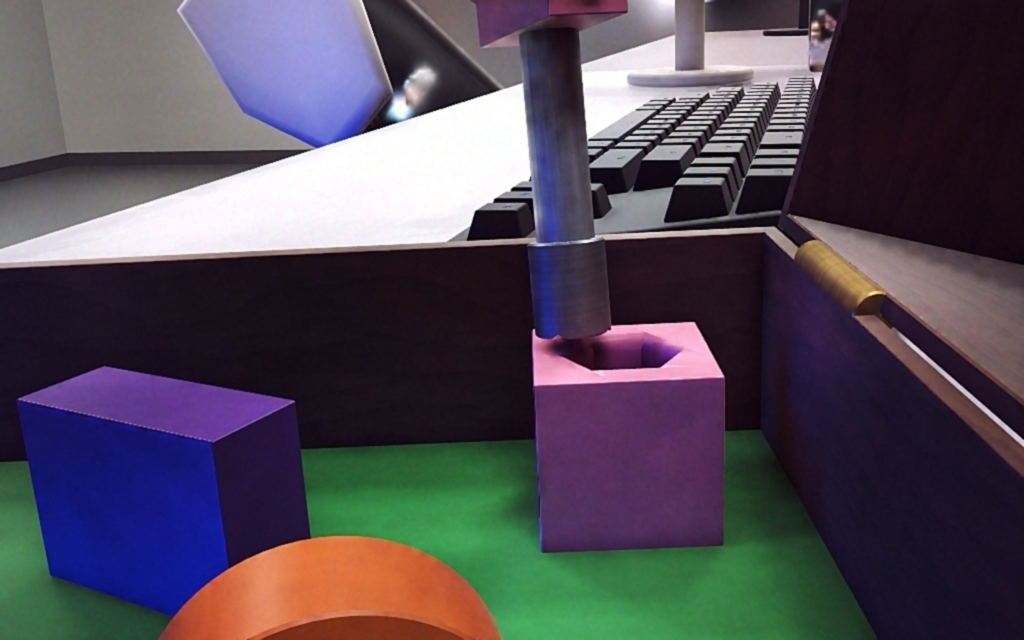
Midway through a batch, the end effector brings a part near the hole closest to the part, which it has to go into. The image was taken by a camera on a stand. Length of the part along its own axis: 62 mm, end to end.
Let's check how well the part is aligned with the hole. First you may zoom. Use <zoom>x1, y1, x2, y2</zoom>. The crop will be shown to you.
<zoom>430, 10, 850, 430</zoom>
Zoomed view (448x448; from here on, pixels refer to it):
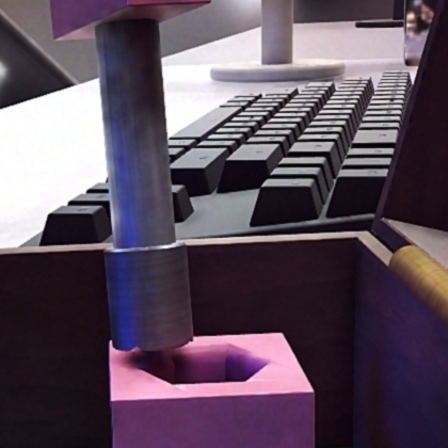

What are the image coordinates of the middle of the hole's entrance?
(203, 363)

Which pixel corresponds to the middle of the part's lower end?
(153, 344)

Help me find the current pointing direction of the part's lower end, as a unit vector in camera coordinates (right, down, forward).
[0.09, 0.99, 0.14]

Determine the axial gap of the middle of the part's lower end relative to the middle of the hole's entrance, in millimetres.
2.1 mm

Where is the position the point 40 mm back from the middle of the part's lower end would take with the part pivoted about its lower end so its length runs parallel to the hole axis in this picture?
(142, 51)

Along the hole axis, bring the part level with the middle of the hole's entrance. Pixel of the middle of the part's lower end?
(153, 358)

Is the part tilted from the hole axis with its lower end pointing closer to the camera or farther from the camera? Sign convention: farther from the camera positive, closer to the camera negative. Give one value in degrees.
-8

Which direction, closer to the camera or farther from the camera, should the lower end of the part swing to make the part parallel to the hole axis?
farther

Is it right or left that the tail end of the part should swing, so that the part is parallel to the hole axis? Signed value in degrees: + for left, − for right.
-3

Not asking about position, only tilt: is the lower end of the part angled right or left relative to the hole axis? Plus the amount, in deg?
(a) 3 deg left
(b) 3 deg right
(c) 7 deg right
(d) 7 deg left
b

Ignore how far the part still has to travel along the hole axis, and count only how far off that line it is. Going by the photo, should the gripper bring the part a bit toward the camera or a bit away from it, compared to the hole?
A bit toward the camera, 2.7 mm.

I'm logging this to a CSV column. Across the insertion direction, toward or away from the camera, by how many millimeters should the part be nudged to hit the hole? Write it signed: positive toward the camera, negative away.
2.7
